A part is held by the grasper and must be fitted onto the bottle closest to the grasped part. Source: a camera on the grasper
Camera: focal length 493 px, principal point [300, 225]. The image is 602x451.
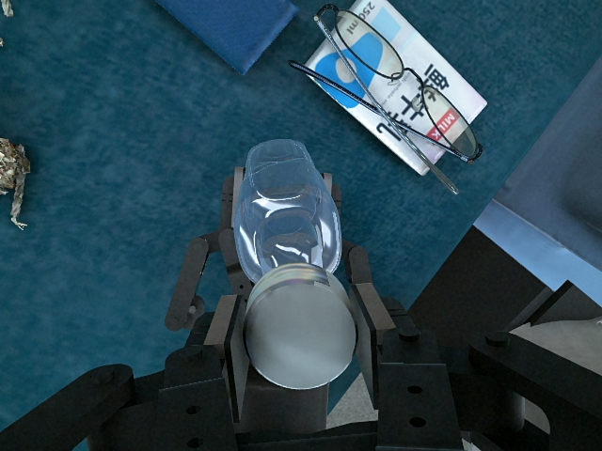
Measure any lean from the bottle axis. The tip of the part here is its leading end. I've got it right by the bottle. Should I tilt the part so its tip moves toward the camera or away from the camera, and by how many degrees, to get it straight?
Tip toward the camera, 7°

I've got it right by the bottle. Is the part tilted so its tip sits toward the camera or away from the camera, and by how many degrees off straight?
Tip away from the camera, 7°

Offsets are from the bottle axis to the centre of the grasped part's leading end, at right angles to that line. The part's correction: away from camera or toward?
Away from the camera.
